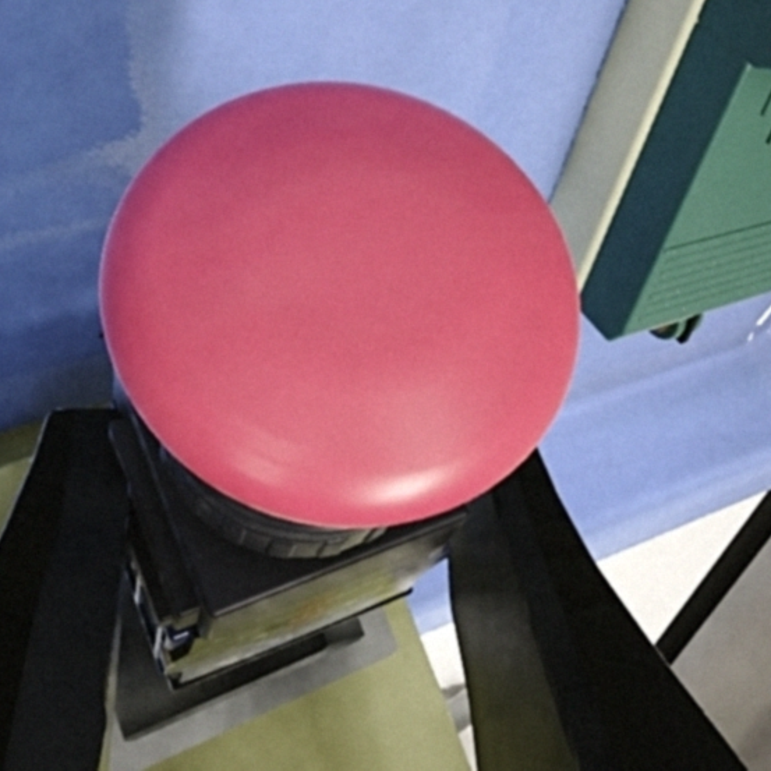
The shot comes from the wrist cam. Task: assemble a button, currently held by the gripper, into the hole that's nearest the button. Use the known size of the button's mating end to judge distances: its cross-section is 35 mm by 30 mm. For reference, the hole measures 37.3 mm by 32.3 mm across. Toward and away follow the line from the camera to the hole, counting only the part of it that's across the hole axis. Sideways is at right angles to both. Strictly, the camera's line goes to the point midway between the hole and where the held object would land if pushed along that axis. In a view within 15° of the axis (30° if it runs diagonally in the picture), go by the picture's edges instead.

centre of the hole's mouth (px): [212, 575]
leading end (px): [253, 534]
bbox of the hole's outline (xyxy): [49, 429, 366, 744]
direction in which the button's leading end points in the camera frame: [-0.18, 0.48, 0.86]
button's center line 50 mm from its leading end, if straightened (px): [416, 444]
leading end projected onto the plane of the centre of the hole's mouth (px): [222, 551]
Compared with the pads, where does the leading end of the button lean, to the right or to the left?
left
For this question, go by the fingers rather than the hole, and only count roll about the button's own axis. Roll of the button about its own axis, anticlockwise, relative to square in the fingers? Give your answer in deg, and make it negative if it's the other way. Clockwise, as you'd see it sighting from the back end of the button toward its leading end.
21
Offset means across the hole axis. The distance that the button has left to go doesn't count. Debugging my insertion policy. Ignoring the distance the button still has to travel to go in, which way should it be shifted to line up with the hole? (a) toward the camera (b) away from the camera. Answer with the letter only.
a
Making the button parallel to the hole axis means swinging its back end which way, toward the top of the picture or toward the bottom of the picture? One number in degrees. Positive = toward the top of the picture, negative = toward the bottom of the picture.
-11
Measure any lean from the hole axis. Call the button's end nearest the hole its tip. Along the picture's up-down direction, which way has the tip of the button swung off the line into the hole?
Downward
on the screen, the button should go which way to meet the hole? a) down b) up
a
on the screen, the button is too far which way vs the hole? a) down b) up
b
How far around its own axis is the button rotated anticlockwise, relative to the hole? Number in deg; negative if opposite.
-1
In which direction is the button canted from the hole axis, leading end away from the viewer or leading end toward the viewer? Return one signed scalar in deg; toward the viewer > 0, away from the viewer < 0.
-9
